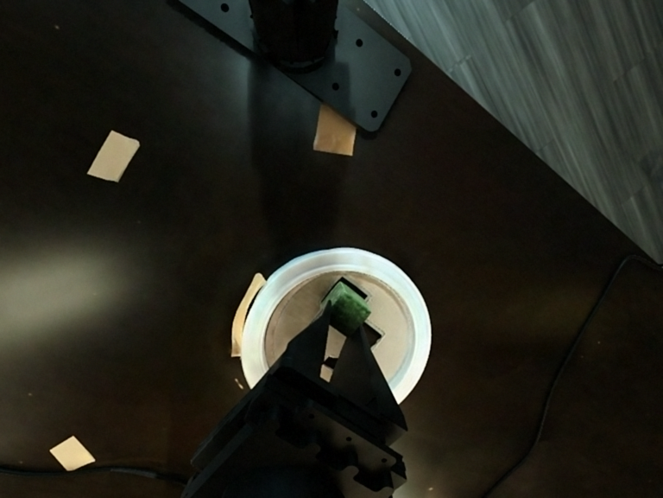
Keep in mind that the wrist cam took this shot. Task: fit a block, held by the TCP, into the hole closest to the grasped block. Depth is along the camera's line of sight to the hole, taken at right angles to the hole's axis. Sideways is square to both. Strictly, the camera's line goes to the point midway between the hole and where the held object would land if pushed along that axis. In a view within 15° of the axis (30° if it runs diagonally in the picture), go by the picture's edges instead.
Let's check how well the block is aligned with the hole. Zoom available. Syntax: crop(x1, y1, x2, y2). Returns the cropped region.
crop(280, 230, 400, 350)
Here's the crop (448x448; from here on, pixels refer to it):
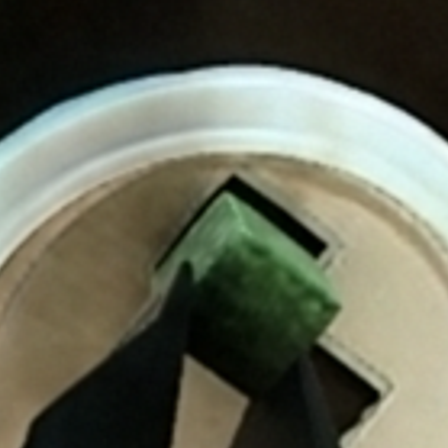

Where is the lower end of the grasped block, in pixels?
(233, 268)

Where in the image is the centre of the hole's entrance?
(249, 256)

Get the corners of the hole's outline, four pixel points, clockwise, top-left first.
(234, 161), (346, 242), (264, 348), (150, 271)

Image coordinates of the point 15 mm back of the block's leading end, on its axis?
(241, 292)

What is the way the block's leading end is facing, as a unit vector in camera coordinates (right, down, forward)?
[-0.09, -0.15, 0.99]

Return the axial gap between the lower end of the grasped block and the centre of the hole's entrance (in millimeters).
4

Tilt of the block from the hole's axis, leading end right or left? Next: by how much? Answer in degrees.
2° right

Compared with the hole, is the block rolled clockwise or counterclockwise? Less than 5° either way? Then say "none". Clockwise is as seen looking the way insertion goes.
none

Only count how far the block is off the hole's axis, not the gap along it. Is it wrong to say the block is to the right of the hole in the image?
Yes

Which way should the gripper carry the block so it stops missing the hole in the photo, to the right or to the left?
It should carry it to the right.
